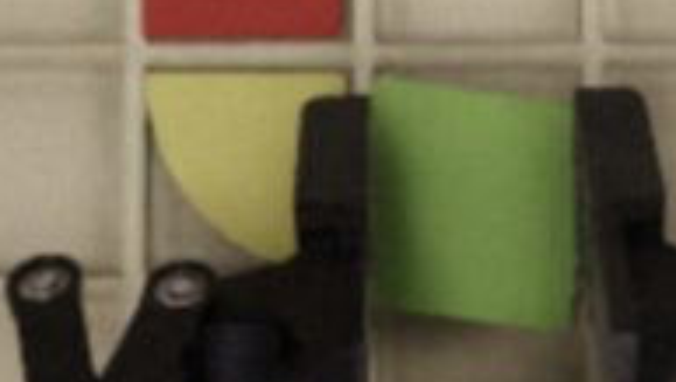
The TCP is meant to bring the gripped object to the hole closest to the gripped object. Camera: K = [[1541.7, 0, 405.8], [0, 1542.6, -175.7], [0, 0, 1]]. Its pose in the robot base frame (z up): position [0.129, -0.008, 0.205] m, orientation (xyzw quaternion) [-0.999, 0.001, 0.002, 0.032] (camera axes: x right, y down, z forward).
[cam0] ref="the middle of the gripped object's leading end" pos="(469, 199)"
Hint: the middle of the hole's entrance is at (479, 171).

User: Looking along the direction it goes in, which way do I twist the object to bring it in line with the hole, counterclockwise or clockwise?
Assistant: Twist it 8° counterclockwise.
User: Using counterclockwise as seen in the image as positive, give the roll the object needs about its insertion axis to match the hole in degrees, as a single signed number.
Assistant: 8
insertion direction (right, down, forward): [0.00, 0.06, 1.00]
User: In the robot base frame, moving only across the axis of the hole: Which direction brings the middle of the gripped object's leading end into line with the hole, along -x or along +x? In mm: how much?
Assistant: +x, 1.8 mm
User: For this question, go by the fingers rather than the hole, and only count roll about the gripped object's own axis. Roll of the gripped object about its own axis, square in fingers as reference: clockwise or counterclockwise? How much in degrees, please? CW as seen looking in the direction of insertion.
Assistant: clockwise, 9°
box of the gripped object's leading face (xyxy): [346, 75, 592, 324]
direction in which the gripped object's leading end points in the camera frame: [0.01, 0.04, 1.00]
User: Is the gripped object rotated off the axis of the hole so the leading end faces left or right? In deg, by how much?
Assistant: 0°
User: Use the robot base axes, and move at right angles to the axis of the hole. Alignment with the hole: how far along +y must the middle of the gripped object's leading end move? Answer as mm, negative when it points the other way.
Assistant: 0.8
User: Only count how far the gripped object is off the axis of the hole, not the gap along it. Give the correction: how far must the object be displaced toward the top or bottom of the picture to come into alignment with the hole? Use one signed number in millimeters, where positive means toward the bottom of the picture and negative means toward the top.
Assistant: -0.9 mm
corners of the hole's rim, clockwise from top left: (374, 65), (583, 65), (585, 278), (374, 278)
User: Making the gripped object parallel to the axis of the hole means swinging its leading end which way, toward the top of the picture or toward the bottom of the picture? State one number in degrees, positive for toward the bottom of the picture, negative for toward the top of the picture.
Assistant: 1
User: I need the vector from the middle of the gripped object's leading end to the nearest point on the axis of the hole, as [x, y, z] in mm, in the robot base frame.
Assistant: [1.8, 0.8, 0.0]
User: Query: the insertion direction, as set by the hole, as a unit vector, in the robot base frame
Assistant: [0.00, 0.00, -1.00]
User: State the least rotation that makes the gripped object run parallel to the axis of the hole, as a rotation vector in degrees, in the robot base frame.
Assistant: [-1, 0, 0]
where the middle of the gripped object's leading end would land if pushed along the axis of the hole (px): (465, 178)
